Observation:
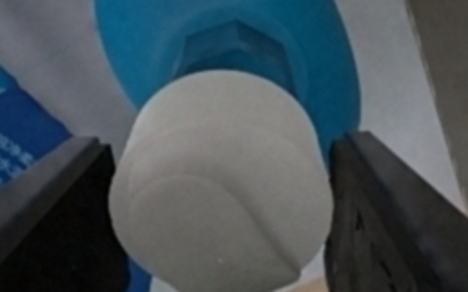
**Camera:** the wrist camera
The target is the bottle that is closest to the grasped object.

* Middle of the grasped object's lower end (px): [224, 162]
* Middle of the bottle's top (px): [232, 112]
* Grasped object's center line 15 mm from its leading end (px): [222, 217]
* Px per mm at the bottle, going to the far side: 5.0
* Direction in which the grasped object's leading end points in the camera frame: [-0.01, -0.67, 0.75]
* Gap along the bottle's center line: 15 mm
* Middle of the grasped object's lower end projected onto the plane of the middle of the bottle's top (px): [224, 122]

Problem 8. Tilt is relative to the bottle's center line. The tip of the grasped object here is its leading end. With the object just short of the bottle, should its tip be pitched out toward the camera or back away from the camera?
Back away from the camera

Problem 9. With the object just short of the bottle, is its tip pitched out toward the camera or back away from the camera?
Out toward the camera

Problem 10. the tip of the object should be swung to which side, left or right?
left

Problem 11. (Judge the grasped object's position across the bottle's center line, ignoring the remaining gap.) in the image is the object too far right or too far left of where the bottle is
too far left

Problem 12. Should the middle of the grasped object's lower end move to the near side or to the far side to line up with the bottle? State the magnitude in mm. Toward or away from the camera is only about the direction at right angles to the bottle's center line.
2 mm to the near side

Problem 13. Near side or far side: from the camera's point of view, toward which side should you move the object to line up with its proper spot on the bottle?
Near side
